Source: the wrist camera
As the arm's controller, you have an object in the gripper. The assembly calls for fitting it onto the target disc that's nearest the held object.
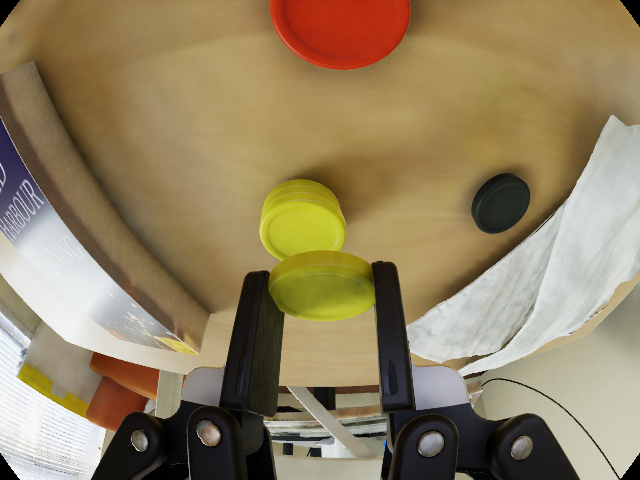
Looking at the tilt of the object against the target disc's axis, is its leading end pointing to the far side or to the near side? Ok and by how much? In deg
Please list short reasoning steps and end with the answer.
Leading end at [323, 282]
10 mm back along its center line: [323, 313]
If it were straight, that would be at [324, 311]
The difference has a component of 2.3 px to the far side
At about 1.95 px/mm, that's 2.3 / 1.95 = 1.2 mm
Its tail end leans asin(1.2 / 10) = 7° that way, so its leading end points to the near side
=> Near side, 7°
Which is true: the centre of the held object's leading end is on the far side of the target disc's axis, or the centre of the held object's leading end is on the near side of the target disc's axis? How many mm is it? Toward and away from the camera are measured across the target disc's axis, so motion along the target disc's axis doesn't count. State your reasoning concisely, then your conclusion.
Leading end at [323, 282], target disc at [302, 237]
Gap along the axis ≈ 22.9 mm
Pushed straight on, it lands at [323, 231]
Its miss has a component of 6.6 px to the near side
Scale that way ≈ 2.12 px/mm
Offset = 6.6 / 2.12 = 3.1 mm
=> Near side, 3.1 mm
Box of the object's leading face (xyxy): [269, 248, 378, 306]
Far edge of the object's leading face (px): [321, 307]
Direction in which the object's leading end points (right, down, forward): [0.01, -0.75, 0.66]
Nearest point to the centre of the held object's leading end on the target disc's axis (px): [298, 288]
